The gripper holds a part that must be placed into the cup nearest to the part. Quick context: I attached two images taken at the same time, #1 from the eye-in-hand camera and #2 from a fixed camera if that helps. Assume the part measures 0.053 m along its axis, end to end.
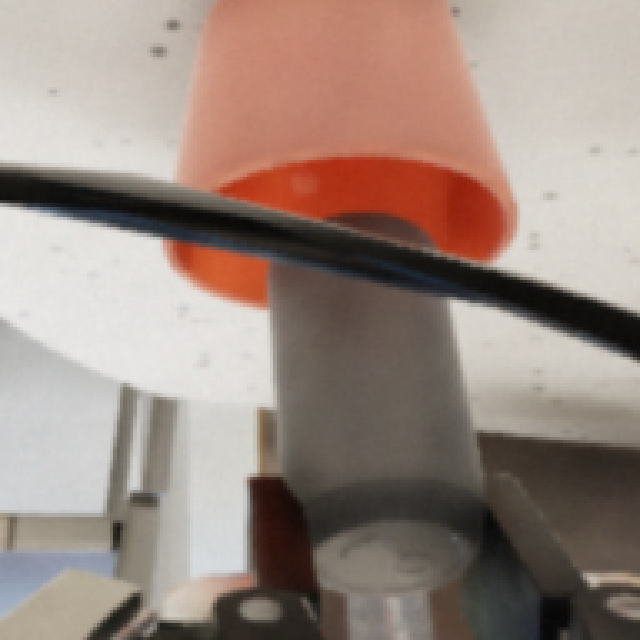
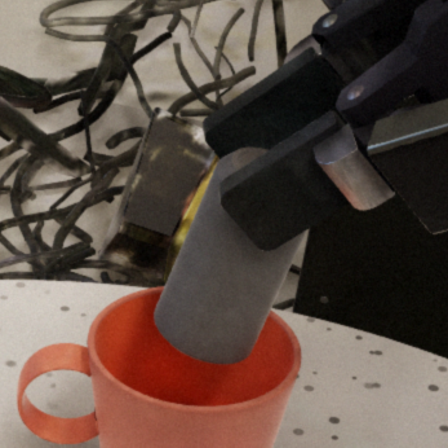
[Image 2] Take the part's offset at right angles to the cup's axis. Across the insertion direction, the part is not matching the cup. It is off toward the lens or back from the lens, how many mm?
Toward the lens, 1.8 mm.
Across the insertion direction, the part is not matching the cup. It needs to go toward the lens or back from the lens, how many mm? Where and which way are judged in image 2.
Back from the lens, 1.8 mm.
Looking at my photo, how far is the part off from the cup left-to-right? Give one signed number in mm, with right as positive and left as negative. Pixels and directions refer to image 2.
+1.4 mm
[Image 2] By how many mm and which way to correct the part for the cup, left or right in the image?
1.4 mm left
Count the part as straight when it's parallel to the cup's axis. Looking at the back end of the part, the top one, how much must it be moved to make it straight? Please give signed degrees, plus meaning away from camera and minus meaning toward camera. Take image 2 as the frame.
-2°
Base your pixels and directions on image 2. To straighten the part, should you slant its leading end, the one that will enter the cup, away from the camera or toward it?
away
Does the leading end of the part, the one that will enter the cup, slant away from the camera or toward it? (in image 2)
toward
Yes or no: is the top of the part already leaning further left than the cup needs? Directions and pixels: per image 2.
no
